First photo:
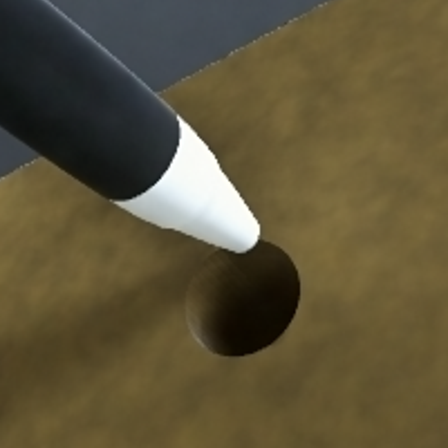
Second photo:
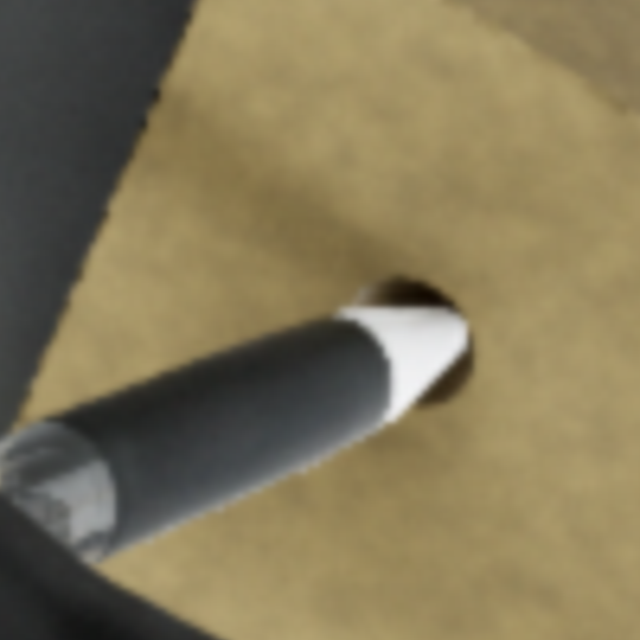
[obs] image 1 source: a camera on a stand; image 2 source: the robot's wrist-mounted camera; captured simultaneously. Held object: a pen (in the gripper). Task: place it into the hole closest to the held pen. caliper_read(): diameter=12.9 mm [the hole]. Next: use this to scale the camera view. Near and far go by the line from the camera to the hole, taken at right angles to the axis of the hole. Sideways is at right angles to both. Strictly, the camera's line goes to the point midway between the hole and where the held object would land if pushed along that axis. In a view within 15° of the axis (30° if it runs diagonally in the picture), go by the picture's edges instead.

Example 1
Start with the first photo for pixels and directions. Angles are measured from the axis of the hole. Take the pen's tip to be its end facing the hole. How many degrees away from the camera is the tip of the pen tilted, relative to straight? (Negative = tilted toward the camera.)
-9°

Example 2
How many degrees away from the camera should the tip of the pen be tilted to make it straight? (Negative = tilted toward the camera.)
9°

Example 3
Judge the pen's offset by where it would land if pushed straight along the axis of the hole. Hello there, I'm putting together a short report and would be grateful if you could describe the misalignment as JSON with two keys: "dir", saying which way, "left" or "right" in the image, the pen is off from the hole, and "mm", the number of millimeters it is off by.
{"dir": "right", "mm": 4}

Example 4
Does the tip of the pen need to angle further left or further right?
Further left

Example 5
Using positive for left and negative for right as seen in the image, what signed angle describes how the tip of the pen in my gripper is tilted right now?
-8°

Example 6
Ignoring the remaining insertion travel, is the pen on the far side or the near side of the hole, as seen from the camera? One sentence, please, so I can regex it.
It is on the far side.

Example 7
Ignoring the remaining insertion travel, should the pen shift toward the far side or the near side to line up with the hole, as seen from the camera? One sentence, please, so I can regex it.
It should shift toward the near side.
